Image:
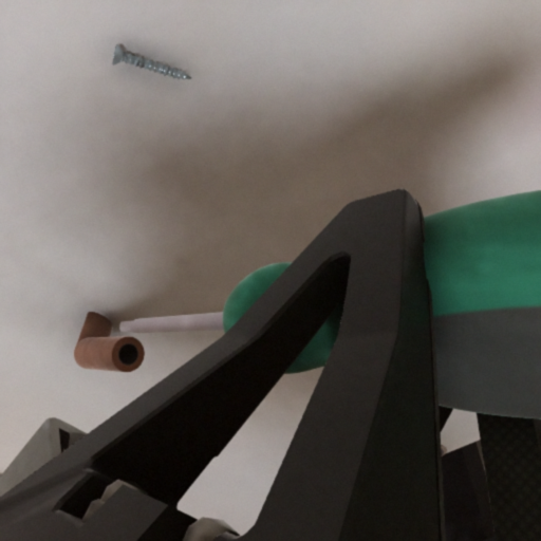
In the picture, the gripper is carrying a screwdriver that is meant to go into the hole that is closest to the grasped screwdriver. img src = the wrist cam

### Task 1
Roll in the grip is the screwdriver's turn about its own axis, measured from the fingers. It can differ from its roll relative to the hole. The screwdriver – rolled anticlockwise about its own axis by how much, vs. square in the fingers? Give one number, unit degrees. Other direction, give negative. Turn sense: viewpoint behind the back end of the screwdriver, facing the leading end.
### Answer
30
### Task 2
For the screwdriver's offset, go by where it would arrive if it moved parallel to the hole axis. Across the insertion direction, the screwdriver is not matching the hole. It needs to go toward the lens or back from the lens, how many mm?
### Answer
Back from the lens, 12 mm.
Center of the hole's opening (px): [128, 354]
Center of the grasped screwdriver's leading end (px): [120, 327]
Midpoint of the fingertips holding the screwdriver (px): [434, 262]
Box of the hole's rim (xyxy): [119, 344, 137, 364]
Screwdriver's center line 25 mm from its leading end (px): [153, 324]
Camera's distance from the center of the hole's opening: 22.9 cm
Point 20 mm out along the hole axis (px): [152, 354]
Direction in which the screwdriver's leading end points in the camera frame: [-0.64, 0.11, 0.76]
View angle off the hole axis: 26°
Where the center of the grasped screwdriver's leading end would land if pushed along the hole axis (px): [99, 328]
